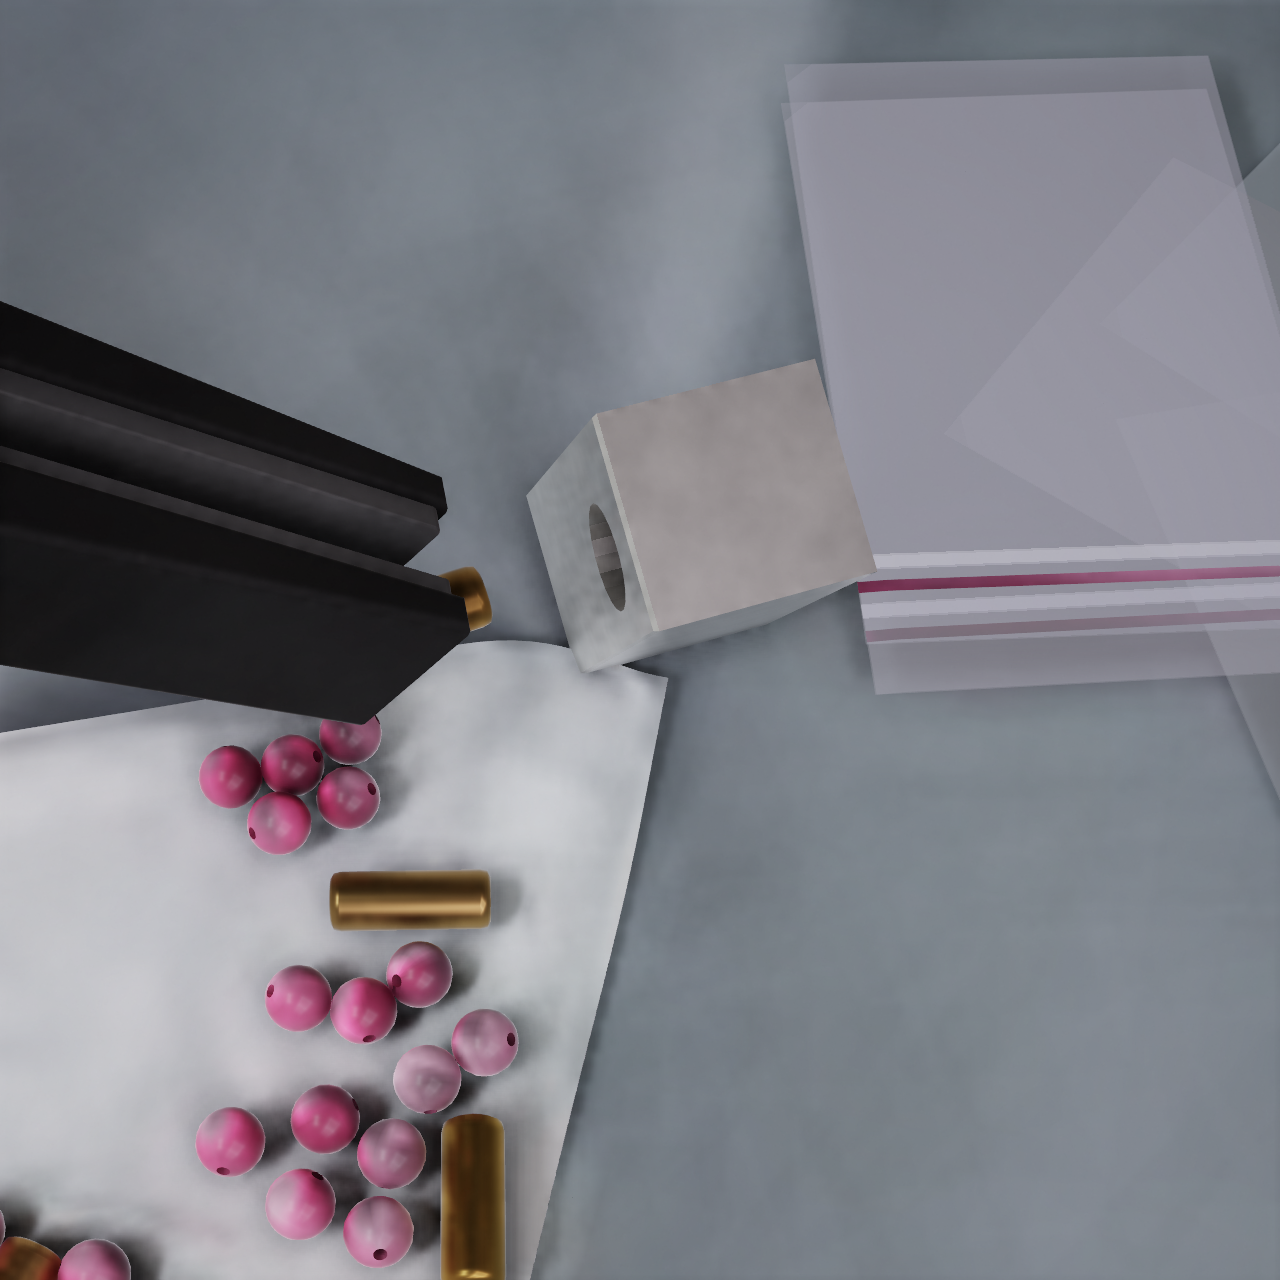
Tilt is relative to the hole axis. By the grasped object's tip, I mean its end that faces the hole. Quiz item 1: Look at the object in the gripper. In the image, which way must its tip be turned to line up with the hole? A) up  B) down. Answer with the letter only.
B
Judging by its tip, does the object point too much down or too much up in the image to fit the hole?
up
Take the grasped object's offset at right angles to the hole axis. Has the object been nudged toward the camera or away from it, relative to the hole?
Toward it
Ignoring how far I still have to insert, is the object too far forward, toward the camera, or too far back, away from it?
It's too far forward.
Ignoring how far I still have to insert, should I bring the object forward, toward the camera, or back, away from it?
I should bring it back.
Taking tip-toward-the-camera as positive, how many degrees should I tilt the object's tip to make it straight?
-3 degrees
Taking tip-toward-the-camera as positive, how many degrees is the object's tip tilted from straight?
3 degrees
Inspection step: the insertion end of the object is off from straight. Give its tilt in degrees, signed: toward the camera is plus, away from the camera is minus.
3°
